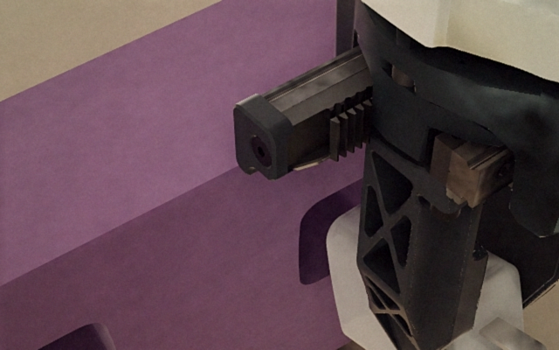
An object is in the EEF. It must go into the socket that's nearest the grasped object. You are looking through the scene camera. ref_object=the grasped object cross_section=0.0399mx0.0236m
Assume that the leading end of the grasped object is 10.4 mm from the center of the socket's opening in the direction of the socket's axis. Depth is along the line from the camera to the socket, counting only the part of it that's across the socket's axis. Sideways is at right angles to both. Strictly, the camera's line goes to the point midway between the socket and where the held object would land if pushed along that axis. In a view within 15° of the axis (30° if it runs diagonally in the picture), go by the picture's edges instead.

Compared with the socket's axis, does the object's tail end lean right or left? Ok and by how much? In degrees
right, 16°

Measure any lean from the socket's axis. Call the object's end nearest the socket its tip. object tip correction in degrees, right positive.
16

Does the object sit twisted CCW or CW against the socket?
It sits twisted 6° CW.

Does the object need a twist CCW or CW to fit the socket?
It needs a 6° twist CCW.

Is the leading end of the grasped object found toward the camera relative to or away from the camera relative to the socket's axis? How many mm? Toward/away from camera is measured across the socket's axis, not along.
away, 4 mm

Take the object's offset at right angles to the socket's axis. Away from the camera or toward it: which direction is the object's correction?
Toward the camera.

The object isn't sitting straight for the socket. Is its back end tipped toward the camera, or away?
Toward
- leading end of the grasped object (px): [365, 265]
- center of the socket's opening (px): [341, 231]
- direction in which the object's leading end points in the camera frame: [-0.60, -0.36, 0.72]
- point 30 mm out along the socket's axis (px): [405, 318]
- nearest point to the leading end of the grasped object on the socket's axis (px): [362, 260]
